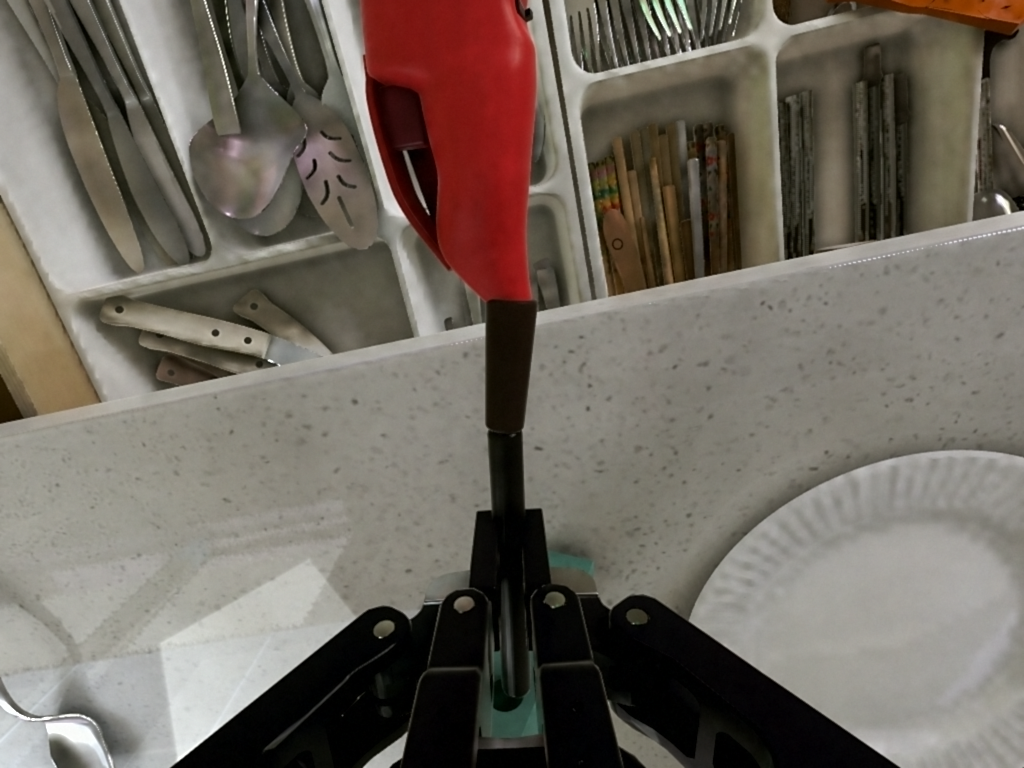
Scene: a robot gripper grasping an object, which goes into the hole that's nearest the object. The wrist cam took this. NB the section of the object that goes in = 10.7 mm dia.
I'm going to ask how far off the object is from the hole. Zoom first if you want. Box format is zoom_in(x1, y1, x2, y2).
zoom_in(470, 610, 590, 730)
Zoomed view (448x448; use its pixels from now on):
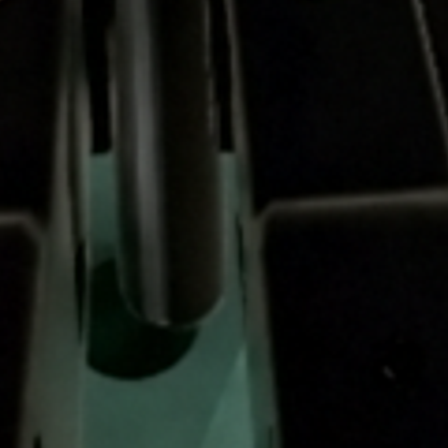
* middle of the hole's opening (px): (132, 315)
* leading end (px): (174, 290)
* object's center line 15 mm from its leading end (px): (168, 169)
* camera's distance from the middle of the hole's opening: 20.8 cm
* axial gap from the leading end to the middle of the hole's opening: 0.27 cm
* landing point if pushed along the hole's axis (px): (175, 311)

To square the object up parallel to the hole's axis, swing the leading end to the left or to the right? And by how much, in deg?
0°

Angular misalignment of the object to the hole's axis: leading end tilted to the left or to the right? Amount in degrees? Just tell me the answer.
0°

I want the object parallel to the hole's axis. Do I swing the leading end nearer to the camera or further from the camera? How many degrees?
0°
